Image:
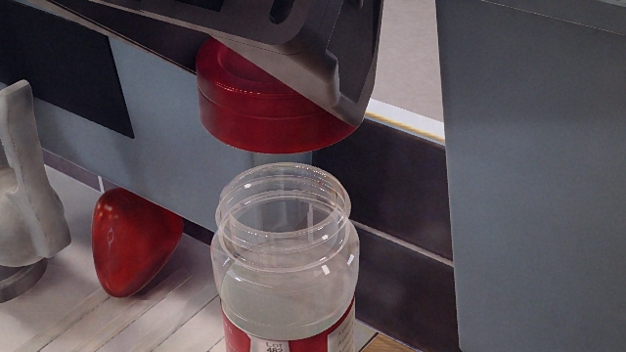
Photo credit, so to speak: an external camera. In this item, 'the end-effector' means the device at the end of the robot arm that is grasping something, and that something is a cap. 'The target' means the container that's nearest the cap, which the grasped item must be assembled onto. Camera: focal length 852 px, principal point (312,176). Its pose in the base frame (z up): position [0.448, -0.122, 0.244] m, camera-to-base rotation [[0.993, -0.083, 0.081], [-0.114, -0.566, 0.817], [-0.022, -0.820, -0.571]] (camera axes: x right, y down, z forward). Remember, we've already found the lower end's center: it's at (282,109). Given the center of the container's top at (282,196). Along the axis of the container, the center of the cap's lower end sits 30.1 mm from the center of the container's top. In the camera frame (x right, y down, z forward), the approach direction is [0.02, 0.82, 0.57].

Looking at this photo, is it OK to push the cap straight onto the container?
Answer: Yes. It's lined up and straight, so slide it straight on.

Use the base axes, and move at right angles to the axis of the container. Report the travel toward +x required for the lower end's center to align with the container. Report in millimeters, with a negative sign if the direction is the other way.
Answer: -1.3

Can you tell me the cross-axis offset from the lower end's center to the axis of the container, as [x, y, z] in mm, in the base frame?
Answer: [-1.3, 1.3, 0.0]

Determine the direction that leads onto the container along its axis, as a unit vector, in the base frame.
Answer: [0.00, 0.00, -1.00]

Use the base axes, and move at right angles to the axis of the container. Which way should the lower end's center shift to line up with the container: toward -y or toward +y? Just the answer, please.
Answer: +y

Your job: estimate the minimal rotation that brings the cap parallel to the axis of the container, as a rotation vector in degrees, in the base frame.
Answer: [0, -1, 0]

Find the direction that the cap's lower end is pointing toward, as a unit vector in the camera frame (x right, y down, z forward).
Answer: [0.01, 0.82, 0.57]

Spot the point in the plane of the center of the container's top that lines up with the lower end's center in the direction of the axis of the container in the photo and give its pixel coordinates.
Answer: (286,199)
